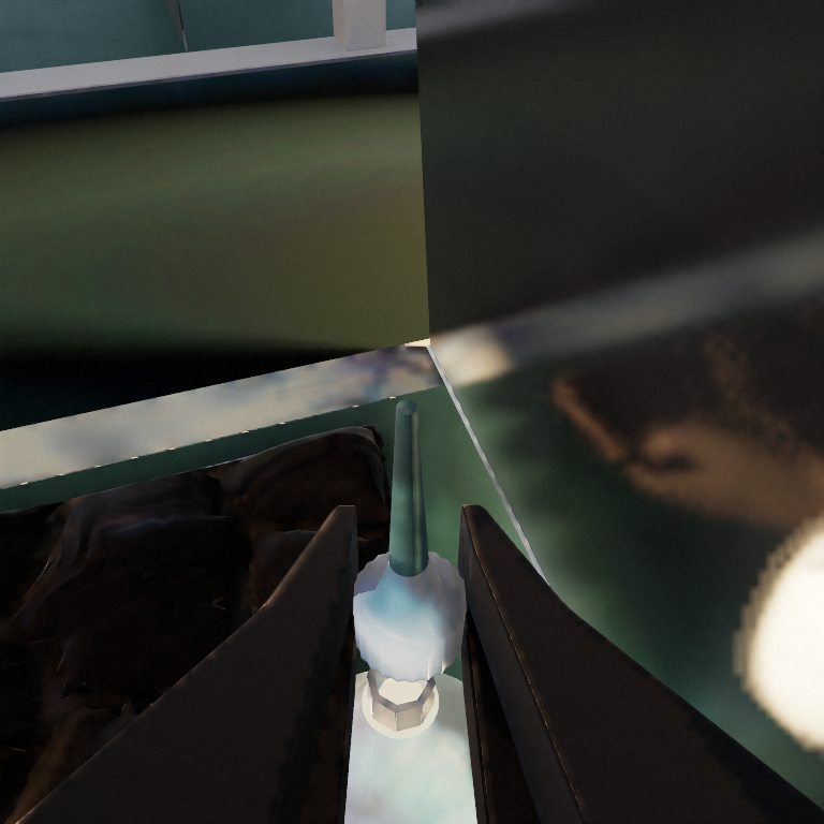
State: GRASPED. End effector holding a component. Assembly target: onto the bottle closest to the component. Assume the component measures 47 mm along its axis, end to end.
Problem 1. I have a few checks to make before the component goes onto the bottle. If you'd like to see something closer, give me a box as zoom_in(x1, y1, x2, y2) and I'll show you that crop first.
zoom_in(120, 350, 580, 810)
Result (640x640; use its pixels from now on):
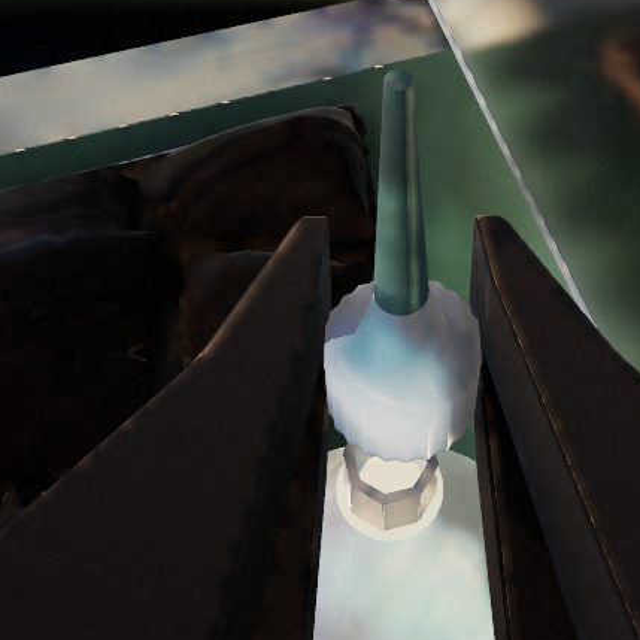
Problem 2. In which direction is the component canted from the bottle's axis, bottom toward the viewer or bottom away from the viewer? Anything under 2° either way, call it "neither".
neither
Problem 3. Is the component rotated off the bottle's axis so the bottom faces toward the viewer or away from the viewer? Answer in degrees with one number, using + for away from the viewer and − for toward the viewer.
1
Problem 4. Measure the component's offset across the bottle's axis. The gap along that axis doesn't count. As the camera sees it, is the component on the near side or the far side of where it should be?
the near side
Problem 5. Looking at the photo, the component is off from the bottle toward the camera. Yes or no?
Yes
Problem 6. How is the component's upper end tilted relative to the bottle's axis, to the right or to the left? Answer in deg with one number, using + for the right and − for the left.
-1
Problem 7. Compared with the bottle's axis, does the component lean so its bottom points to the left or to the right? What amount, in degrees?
1° right
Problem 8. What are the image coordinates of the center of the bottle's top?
(390, 458)
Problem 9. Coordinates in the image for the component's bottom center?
(402, 390)
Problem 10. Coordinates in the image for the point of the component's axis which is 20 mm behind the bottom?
(400, 282)
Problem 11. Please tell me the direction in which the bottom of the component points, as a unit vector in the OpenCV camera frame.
[0.01, 0.69, 0.72]
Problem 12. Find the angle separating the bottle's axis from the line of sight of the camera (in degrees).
27
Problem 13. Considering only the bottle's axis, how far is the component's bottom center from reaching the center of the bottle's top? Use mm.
29.9 mm
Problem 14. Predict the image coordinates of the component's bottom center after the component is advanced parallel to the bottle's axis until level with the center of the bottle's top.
(398, 515)
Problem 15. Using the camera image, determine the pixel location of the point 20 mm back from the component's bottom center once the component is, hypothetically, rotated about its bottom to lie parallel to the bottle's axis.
(406, 278)
